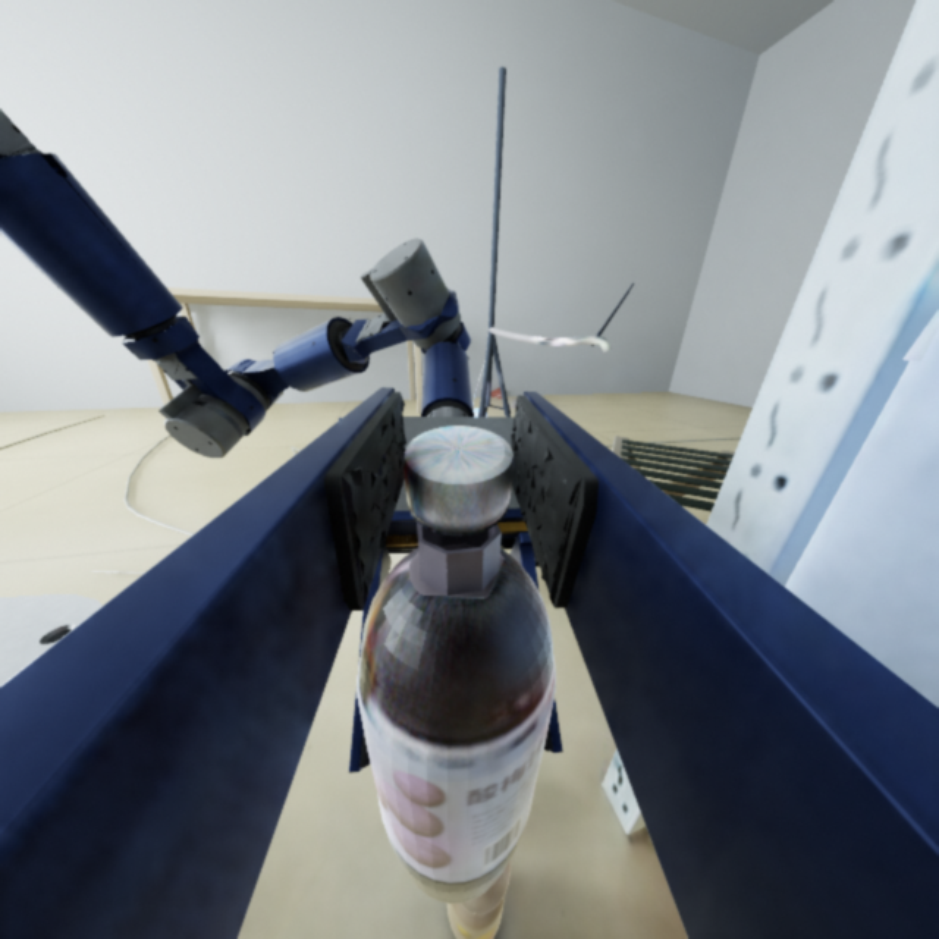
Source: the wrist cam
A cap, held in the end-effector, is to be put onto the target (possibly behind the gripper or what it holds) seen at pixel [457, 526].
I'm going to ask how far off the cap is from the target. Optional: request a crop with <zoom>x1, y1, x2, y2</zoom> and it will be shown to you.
<zoom>390, 390, 570, 570</zoom>
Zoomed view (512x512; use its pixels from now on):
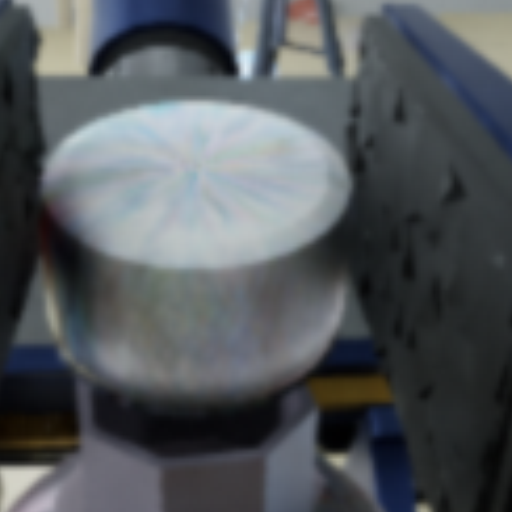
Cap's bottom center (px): (195, 307)
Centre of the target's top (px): (193, 389)
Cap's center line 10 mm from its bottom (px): (195, 235)
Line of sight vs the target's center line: 56 degrees
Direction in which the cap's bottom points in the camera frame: [-0.02, 0.81, 0.58]
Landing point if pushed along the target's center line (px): (195, 360)
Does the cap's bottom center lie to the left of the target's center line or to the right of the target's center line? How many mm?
0 mm
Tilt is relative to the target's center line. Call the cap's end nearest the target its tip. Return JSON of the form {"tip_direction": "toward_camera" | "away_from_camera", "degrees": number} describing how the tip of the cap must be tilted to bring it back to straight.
{"tip_direction": "toward_camera", "degrees": 12}
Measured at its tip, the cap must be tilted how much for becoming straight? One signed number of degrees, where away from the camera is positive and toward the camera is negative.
-12°
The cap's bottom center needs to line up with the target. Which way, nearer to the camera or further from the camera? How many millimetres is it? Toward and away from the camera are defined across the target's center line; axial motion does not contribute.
6 mm nearer
